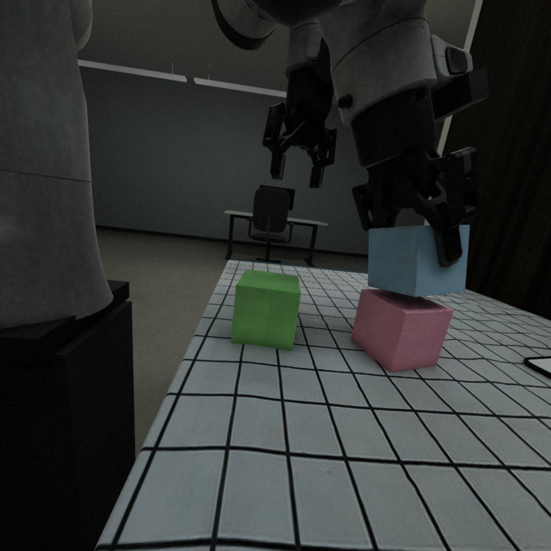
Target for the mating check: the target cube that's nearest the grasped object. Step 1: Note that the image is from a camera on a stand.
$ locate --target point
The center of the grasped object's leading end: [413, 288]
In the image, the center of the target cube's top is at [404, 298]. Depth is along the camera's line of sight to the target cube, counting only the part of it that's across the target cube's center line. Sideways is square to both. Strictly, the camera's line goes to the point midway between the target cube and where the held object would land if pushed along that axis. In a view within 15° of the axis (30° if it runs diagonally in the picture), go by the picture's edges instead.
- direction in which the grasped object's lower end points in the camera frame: [0.03, 0.99, 0.14]
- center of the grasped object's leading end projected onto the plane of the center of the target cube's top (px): [410, 299]
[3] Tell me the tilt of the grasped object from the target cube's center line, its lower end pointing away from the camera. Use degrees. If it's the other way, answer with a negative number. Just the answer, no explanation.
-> -1.4
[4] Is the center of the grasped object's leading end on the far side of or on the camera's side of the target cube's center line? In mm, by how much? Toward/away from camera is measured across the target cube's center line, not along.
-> Can't tell exactly from this view: probably between 7 mm to the camera's side and 13 mm to the far side. I'd look again from closer, or from another side.
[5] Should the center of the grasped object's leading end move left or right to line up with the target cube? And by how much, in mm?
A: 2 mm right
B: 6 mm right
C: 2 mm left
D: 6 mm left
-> D
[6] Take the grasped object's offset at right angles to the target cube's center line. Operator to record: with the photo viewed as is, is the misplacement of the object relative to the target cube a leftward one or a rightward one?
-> Rightward
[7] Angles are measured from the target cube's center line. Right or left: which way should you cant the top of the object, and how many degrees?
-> Right, 11.0 degrees
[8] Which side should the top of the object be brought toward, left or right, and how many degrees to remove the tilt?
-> Right, 11.0°
